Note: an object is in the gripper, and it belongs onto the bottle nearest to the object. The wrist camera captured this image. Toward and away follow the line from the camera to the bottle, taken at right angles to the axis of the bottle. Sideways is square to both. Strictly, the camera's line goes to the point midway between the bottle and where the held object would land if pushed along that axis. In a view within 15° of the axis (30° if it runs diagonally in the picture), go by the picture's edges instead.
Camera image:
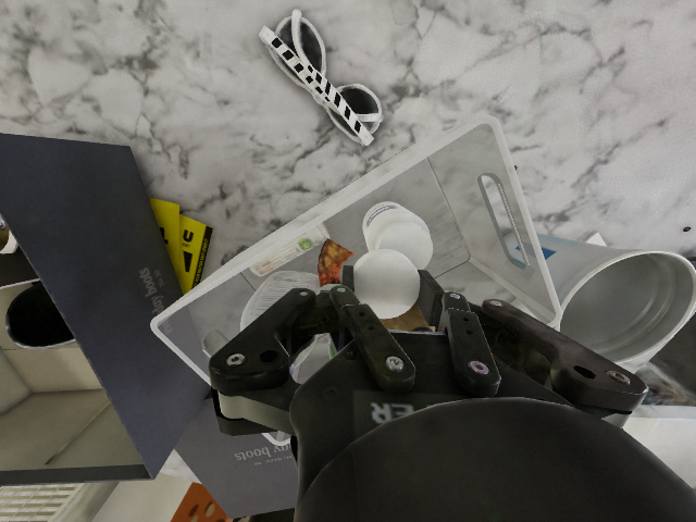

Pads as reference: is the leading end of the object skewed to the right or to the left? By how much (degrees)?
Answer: right, 0.2°

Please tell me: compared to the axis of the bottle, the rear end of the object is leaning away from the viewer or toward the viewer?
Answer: toward

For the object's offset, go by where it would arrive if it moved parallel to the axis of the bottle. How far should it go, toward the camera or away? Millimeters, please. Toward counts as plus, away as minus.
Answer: +6 mm

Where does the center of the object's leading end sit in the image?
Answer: (382, 280)

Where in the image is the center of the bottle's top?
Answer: (405, 252)

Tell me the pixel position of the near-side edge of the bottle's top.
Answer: (394, 228)

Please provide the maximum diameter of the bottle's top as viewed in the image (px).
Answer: 56 px

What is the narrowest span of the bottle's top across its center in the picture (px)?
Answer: 50 px

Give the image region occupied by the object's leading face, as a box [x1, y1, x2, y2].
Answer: [349, 248, 415, 310]

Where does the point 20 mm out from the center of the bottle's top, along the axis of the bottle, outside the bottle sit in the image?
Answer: (412, 261)

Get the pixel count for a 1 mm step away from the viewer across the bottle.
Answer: 1.2

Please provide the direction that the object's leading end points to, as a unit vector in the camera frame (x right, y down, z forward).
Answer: [-0.01, -0.28, 0.96]

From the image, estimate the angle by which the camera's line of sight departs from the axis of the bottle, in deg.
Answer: 23.1°

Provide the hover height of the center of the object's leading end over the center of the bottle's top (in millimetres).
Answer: 14 mm

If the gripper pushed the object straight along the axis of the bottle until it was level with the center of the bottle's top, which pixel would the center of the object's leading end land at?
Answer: (379, 272)
